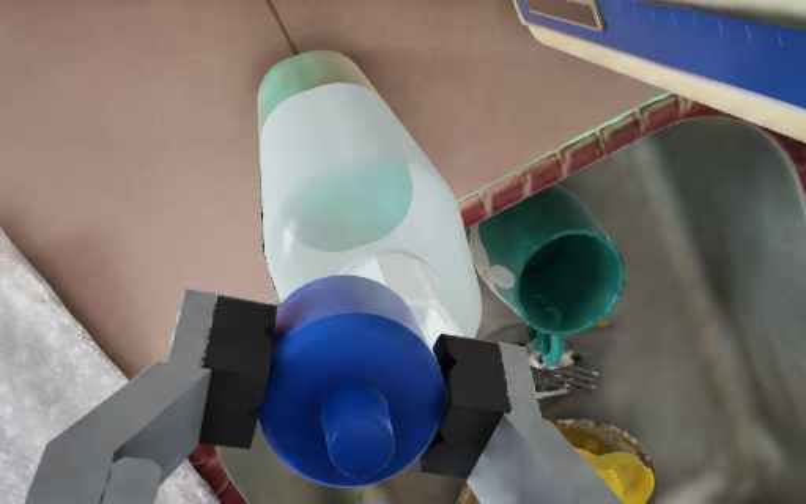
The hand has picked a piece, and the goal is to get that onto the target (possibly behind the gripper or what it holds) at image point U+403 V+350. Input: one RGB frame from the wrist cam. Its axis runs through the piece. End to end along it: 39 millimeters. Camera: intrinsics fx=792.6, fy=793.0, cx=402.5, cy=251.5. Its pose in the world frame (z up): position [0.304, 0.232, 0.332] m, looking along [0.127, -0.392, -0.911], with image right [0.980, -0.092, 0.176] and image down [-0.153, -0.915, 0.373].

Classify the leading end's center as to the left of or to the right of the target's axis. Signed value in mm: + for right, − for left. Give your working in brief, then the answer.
Leading end at (342, 350), target at (403, 350)
Gap along the axis ≈ 5.5 mm
Pushed straight on, it lands at (339, 336)
Its miss has a component of 57.8 px left
Scale that way ≈ 5.26 px/mm
Offset = 57.8 / 5.26 = 11.0 mm
=> -11.0
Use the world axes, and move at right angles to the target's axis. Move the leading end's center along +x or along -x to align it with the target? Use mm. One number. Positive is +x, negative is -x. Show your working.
Move right ≈ 11.0 mm, along [0.99, 0.14, 0.00]
Move to the far side ≈ 7.1 mm, along [0.14, -0.99, 0.00]
x: 11.0 × 0.99 + 7.1 × 0.14 = 11.9 mm
=> 11.9
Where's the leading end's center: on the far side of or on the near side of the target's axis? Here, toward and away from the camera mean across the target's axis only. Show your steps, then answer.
Leading end at (342, 350), target at (403, 350)
Gap along the axis ≈ 5.5 mm
Pushed straight on, it lands at (339, 336)
Its miss has a component of 32.6 px to the near side
Scale that way ≈ 4.58 px/mm
Offset = 32.6 / 4.58 = 7.1 mm
=> Near side
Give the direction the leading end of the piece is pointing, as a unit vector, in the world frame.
[0.02, -0.15, -0.99]
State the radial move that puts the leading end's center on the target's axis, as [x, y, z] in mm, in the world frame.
[11.9, -5.5, 0.0]
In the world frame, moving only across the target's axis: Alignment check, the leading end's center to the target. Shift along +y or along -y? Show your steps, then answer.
Move right ≈ 11.0 mm, along [0.99, 0.14, 0.00]
Move to the far side ≈ 7.1 mm, along [0.14, -0.99, 0.00]
y: 11.0 × 0.14 + 7.1 × -0.99 = -5.5 mm
=> -y
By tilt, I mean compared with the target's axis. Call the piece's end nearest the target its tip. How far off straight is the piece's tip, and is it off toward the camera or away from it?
9°, away from the camera
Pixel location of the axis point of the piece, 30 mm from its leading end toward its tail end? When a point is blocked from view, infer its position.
(356, 423)
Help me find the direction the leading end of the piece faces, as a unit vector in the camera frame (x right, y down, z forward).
[-0.14, -0.23, 0.96]
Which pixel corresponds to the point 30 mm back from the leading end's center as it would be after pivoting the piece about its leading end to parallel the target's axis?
(364, 449)
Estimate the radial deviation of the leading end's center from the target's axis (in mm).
13.1 mm
